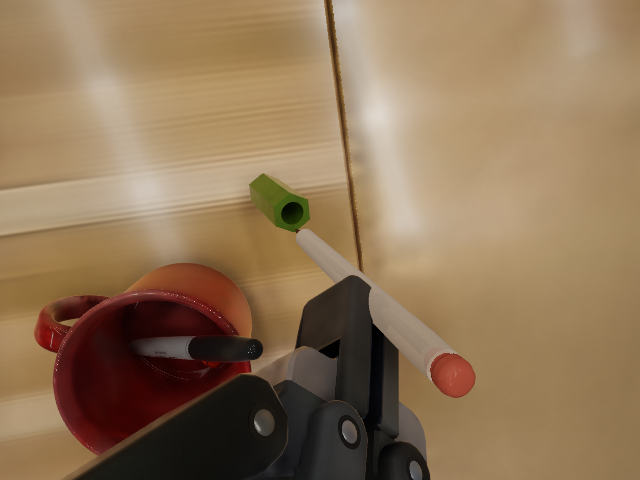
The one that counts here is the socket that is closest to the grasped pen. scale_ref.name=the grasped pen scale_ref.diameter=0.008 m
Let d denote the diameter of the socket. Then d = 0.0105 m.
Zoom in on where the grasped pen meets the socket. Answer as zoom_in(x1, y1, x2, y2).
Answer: zoom_in(250, 160, 350, 260)
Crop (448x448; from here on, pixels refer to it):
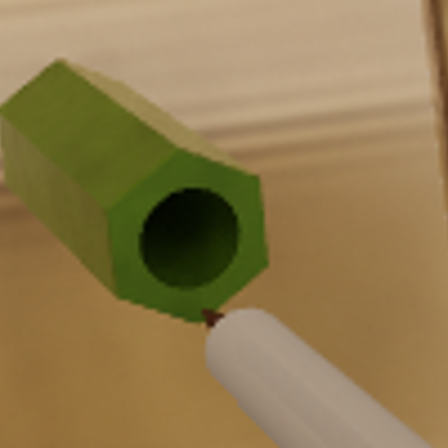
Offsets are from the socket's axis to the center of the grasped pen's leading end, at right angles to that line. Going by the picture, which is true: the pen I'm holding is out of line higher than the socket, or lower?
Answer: lower
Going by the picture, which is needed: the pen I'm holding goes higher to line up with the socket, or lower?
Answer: higher
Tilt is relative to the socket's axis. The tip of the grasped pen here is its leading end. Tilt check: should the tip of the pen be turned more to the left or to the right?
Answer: left
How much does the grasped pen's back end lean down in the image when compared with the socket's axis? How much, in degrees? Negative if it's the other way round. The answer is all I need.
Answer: -6
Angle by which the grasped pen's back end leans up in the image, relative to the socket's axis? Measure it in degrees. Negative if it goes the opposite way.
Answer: +6
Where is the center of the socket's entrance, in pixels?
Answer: (190, 239)
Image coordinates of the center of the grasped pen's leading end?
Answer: (205, 311)
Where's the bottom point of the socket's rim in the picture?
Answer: (191, 289)
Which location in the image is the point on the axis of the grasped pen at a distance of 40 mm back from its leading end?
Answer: (324, 422)
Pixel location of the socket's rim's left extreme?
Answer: (139, 245)
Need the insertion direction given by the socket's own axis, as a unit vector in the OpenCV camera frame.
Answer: [-0.39, -0.33, 0.86]
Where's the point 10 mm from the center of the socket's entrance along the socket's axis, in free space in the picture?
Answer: (224, 268)
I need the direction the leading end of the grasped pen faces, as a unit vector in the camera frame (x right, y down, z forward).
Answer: [-0.29, -0.25, 0.92]
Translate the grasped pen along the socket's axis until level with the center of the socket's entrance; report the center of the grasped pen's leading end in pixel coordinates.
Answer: (196, 303)
